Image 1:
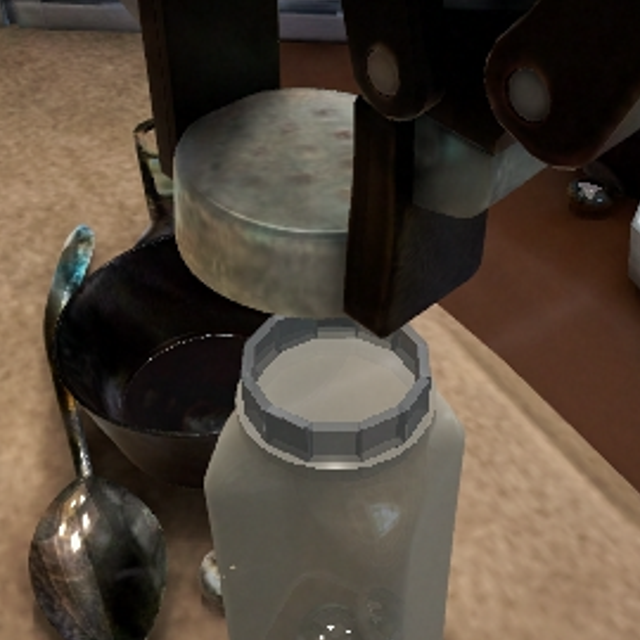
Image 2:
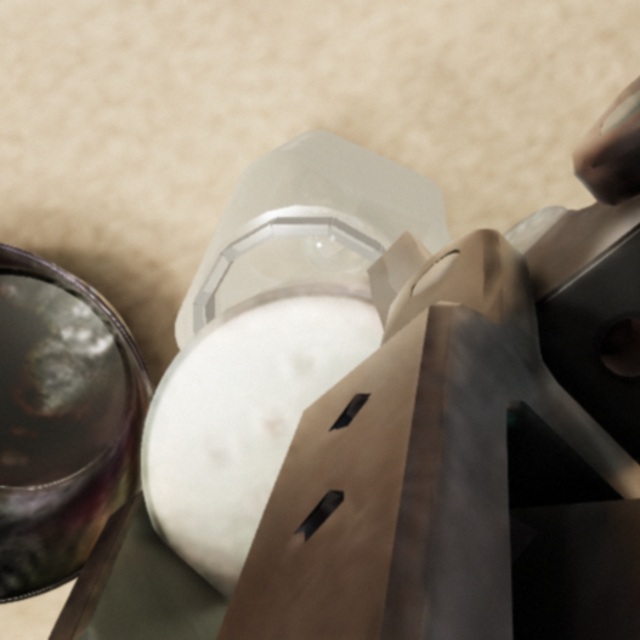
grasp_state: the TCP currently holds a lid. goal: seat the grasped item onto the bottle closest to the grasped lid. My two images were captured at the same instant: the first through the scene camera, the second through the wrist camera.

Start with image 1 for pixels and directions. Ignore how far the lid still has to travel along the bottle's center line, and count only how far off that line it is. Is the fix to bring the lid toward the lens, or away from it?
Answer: Away from the lens, 6.0 mm.
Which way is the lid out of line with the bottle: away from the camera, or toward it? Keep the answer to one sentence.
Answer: It is out of line toward the camera.
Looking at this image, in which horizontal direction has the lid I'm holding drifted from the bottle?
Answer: To the left.
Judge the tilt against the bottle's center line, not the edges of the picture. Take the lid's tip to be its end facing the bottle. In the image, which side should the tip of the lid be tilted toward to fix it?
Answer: Right
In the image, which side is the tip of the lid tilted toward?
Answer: Left
